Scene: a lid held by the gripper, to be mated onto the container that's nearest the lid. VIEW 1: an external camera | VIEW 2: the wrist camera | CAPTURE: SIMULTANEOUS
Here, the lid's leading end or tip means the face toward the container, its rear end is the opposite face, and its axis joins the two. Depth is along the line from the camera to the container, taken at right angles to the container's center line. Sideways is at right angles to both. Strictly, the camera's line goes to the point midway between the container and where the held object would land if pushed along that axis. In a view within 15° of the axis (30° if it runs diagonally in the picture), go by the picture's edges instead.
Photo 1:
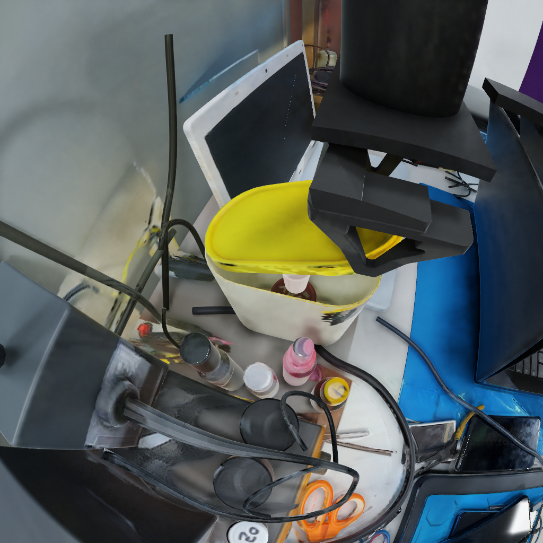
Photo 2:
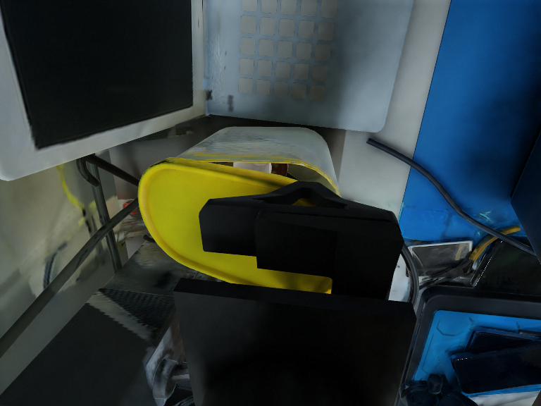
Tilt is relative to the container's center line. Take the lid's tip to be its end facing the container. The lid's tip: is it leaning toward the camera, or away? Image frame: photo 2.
toward
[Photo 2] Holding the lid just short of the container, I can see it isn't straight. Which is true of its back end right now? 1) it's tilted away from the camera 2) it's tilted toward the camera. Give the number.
1
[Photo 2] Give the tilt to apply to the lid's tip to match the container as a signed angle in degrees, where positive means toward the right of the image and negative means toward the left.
-17.7°
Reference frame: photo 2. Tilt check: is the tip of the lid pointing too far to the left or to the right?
right
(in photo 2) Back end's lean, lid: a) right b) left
b
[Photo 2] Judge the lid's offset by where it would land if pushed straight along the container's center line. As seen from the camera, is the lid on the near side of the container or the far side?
near
